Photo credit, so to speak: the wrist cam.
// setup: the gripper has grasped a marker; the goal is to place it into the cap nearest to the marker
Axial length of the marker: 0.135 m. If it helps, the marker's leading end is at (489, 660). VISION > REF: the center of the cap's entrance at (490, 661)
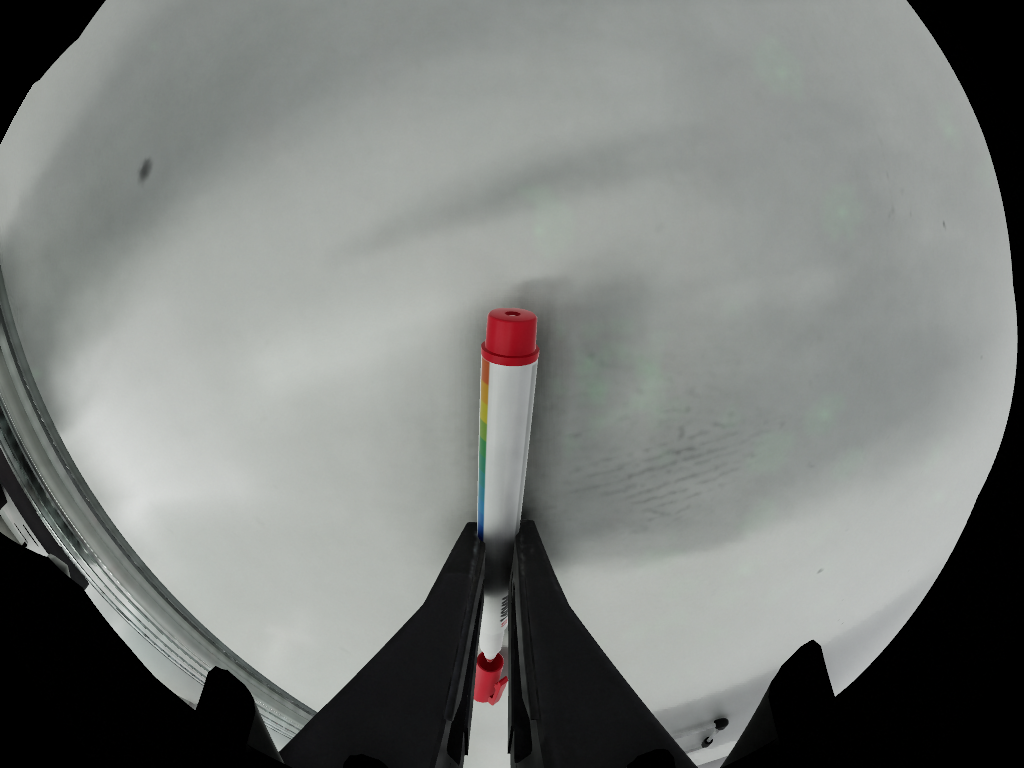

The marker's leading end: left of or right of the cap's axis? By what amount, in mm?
Left, 0.2 mm
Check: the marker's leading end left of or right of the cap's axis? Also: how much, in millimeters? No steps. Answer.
Left, 0.2 mm
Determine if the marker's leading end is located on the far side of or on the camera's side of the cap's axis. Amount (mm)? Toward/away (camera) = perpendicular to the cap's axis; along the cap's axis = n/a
Camera's side, 0.4 mm
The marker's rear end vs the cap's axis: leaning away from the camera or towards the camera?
Towards
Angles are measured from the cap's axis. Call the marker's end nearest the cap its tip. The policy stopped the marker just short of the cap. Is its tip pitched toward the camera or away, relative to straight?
Its tip is pitched away from the camera.
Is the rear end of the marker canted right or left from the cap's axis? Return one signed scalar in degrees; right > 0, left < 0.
-4
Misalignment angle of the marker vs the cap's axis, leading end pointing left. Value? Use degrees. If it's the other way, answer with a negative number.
-4
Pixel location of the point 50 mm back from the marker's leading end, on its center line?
(493, 599)
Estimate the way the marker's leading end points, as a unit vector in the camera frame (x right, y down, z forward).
[-0.06, 0.89, 0.45]
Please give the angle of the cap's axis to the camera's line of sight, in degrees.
25 degrees
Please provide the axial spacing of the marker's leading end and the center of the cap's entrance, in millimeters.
0.9 mm
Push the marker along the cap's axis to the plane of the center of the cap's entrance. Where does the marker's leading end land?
(489, 661)
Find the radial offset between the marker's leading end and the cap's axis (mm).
0.5 mm
